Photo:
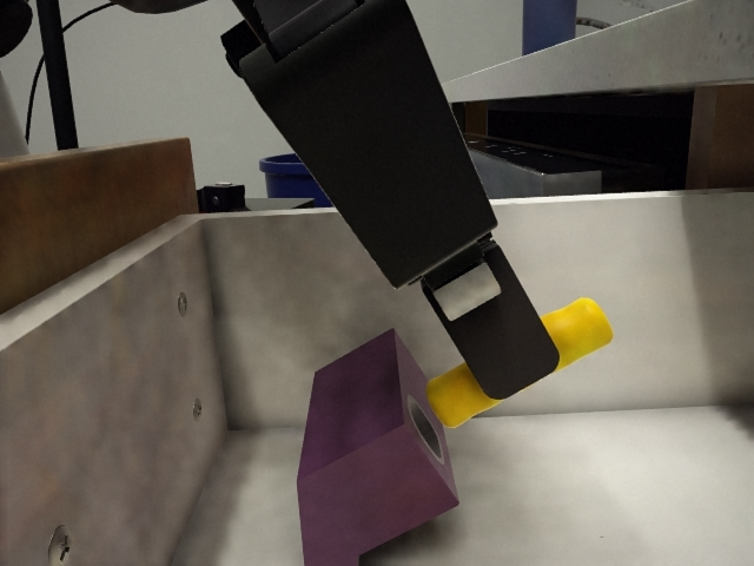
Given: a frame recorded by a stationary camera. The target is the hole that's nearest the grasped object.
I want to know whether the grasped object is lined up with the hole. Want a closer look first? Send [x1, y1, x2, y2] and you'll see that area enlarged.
[360, 250, 620, 510]
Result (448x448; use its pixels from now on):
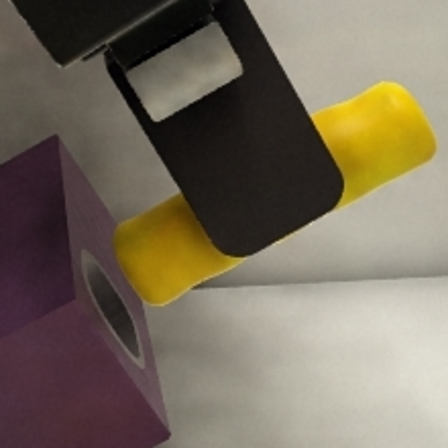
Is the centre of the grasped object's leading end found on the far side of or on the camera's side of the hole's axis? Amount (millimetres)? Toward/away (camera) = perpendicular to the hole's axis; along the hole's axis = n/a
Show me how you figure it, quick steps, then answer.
Leading end at (126, 272), hole at (113, 307)
Gap along the axis ≈ 6.1 mm
Pushed straight in, it lands at (94, 289)
Its miss has a component of 8.6 px towards the camera
Scale that way ≈ 1.28 px/mm
Offset = 8.6 / 1.28 = 6.7 mm
So: Camera's side, 6.7 mm
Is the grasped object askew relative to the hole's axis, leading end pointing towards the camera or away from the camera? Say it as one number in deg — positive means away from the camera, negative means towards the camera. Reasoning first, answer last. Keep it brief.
If it were straight, the grasped object would be seen about 80° from end-on
It's seen about 81° from end-on
Its tail end leans 81 - 80 = 1° away from the camera, so its leading end points towards the camera
So: -1
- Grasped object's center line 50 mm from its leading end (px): (407, 120)
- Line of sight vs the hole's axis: 78°
